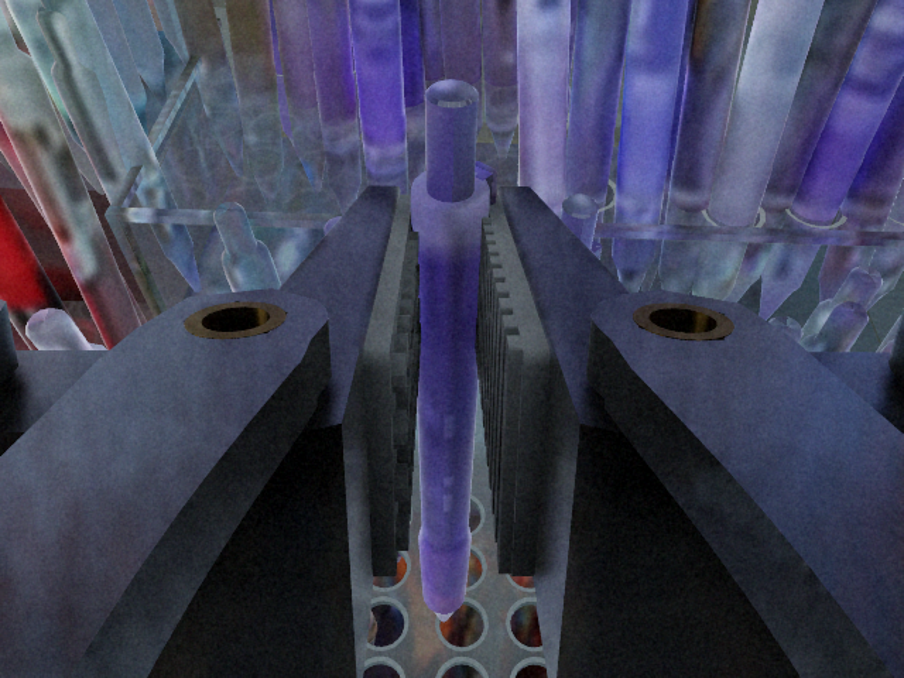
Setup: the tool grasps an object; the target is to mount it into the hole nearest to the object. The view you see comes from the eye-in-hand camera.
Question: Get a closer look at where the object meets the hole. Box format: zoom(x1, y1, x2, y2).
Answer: zoom(380, 518, 540, 678)
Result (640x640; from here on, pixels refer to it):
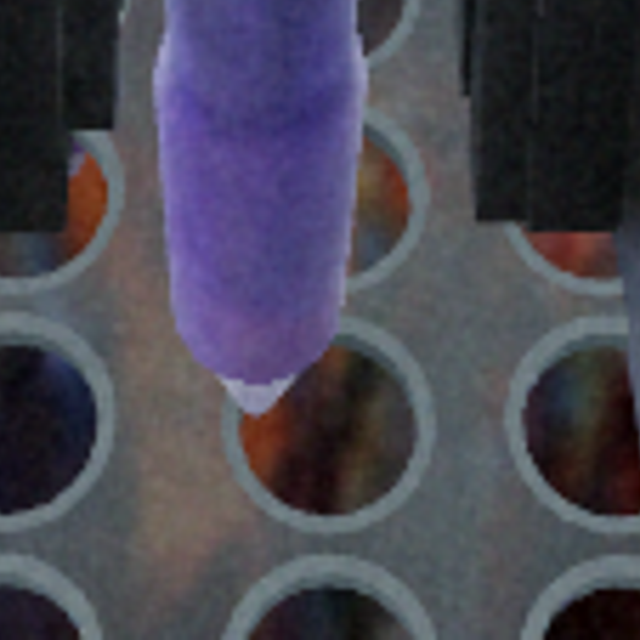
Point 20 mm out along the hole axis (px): (331, 312)

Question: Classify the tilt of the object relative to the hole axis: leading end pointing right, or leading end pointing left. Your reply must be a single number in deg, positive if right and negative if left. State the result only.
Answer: -1
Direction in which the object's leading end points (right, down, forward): [-0.01, 0.69, 0.73]
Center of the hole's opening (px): (328, 421)
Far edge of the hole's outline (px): (327, 330)
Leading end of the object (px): (256, 406)

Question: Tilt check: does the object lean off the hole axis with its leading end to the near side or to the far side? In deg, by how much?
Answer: 5° to the near side

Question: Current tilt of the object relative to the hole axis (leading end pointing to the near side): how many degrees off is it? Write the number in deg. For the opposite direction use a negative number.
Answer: 5
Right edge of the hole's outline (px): (418, 421)

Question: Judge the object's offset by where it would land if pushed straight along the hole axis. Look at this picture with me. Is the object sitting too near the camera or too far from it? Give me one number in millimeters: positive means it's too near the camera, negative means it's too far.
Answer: -0.7 mm
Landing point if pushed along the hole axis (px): (256, 409)
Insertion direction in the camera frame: [0.00, 0.63, 0.78]
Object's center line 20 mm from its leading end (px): (257, 270)
